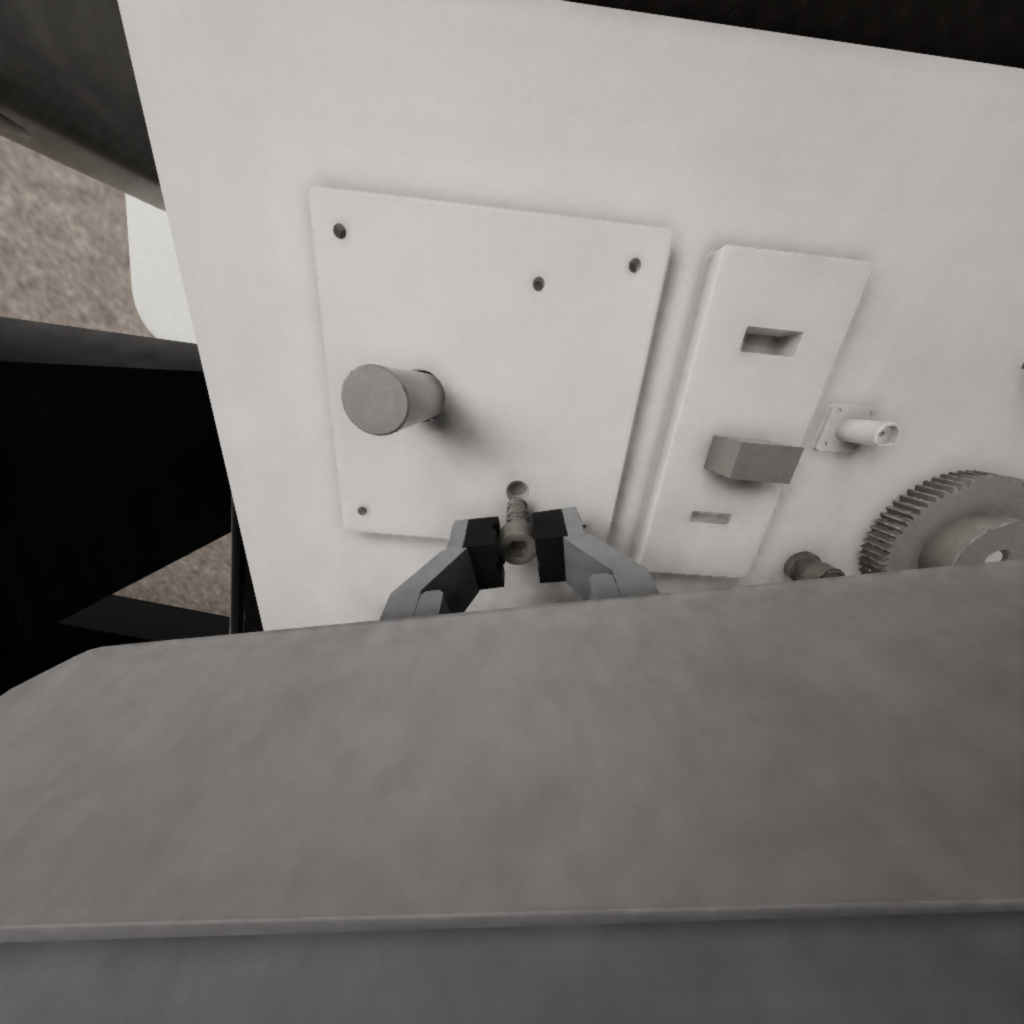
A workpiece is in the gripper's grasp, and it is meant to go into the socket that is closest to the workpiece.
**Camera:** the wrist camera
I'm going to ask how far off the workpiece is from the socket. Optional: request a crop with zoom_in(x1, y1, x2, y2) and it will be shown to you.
zoom_in(470, 480, 570, 580)
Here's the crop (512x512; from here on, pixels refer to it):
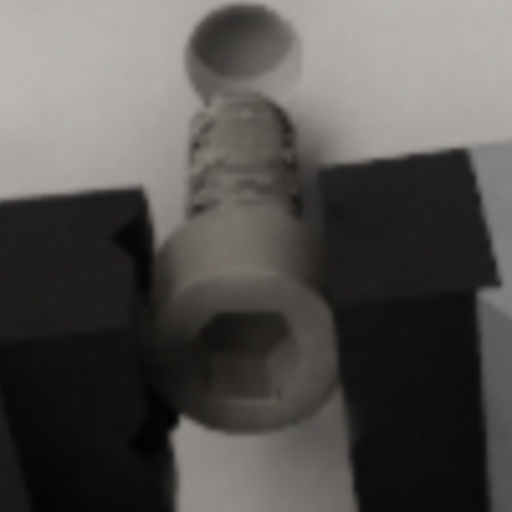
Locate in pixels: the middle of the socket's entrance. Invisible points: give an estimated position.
[244, 61]
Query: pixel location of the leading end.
[242, 135]
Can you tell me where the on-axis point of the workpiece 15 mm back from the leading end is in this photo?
[244, 239]
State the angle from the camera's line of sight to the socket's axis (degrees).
18
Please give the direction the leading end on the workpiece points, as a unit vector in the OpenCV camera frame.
[0.01, -0.49, 0.87]
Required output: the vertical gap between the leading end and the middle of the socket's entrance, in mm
3
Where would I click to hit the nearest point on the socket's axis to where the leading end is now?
[245, 71]
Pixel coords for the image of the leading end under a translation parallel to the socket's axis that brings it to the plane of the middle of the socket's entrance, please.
[241, 124]
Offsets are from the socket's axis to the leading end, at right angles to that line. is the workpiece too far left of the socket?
yes
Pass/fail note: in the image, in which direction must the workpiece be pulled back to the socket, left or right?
Right
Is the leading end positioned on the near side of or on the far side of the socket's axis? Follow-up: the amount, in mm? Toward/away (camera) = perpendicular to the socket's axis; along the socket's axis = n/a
5 mm to the far side
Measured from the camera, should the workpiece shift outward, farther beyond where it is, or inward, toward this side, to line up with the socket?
Inward
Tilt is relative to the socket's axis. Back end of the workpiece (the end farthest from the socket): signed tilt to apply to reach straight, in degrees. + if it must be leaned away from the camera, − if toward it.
-8°
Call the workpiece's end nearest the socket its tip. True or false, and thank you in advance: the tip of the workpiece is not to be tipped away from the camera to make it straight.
False
